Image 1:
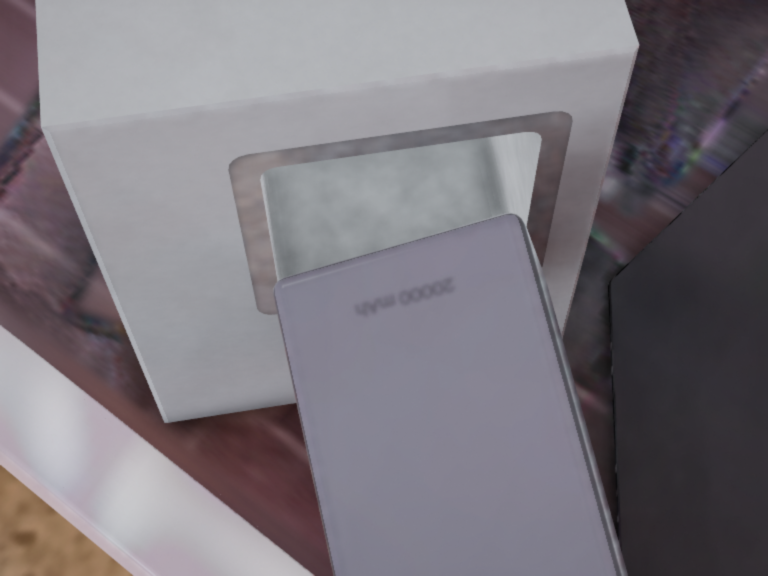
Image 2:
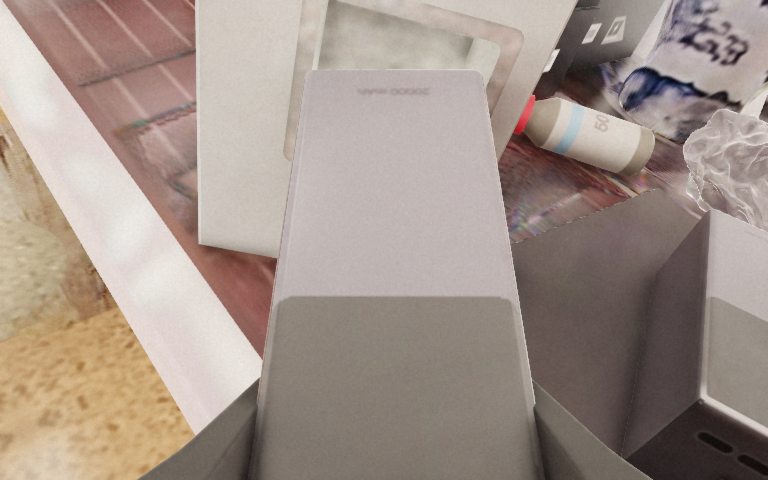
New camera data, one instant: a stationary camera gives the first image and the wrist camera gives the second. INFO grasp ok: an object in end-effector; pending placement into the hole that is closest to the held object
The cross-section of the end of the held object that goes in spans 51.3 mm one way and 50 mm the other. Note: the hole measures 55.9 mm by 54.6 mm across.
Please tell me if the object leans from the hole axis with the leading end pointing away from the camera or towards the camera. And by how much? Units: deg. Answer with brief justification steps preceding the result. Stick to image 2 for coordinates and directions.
Leading end at (392, 129)
50 mm back along its center line: (393, 261)
If it were straight, that would be at (391, 234)
The difference has a component of 29.9 px away from the camera
At about 2.72 px/mm, that's 29.9 / 2.72 = 11.0 mm
Its tail end leans asin(11.0 / 50) = 13° that way, so its leading end points towards the camera
Final answer: 13° towards

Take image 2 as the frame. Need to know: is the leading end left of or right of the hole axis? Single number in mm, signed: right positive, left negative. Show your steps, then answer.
Leading end at (392, 129), hole at (392, 102)
Gap along the axis ≈ 10.2 mm
Pushed straight in, it lands at (393, 113)
Its miss has a component of 0.3 px right
Scale that way ≈ 2.96 px/mm
Offset = 0.3 / 2.96 = 0.1 mm
Final answer: +0.1

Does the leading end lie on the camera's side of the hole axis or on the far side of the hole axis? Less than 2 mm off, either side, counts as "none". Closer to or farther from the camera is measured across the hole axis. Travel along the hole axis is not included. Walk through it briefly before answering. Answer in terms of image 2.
Image 2: leading end at (392, 129), hole at (392, 102)
Image 1: leading end at (414, 272), hole at (401, 223)
Let g be the gap along the axis, d the offset away from image 2's camera, and s the offset to the right in image 2
s ≈ 0.1 mm
In image 2 it looks 8.5 mm out along the axis: 0.47 g + 0.88 d = 8.5
In image 1 it looks 10.8 mm out along the axis: 0.86 g + 0.51 d - 0.07 s = 10.8
Solving: g = 10.0 mm, d = 4.3 mm
Final answer: Far side

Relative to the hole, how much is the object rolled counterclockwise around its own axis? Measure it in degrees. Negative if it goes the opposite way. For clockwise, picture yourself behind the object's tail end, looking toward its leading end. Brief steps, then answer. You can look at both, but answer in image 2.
Across its leading end, its midline runs from (315, 129) to (470, 129)
Matched to the hole, that would run from (315, 115) to (465, 143)
So it's rolled about 14° counterclockwise
Final answer: +14

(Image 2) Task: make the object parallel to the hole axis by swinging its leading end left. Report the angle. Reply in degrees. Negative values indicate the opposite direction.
-1
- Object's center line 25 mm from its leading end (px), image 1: (442, 385)
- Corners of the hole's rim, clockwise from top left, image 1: (258, 169), (543, 129), (519, 266), (281, 302)
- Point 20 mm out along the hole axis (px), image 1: (418, 305)
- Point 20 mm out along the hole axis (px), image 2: (392, 134)
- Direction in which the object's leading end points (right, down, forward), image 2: [0.01, -0.83, 0.55]
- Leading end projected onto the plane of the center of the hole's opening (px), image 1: (406, 231)
